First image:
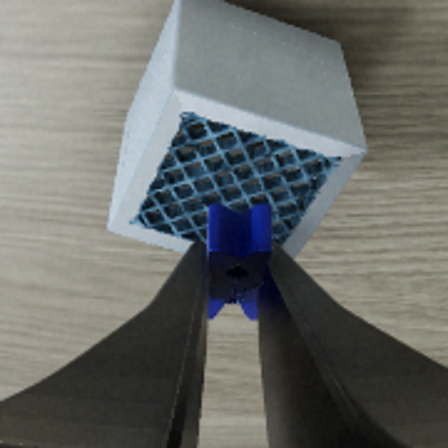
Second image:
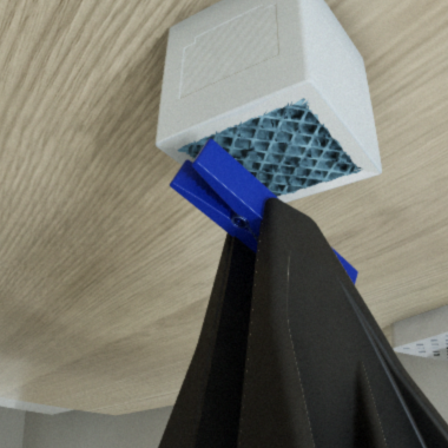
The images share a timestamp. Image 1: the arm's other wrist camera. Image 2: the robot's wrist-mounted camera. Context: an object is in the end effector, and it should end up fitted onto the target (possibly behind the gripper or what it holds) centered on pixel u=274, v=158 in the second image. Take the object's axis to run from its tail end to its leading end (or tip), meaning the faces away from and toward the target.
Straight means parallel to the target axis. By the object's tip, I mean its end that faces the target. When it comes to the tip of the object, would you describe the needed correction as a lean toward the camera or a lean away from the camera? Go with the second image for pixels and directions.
Toward
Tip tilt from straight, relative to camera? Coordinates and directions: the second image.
16.3° away from the camera.
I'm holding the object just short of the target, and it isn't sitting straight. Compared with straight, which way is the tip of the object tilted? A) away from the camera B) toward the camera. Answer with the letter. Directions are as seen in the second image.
A
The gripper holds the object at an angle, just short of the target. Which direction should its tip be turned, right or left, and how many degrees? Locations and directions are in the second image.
Left, 18.4 degrees
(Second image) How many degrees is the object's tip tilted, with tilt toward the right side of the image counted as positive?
18.4°
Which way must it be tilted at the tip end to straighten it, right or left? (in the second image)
left
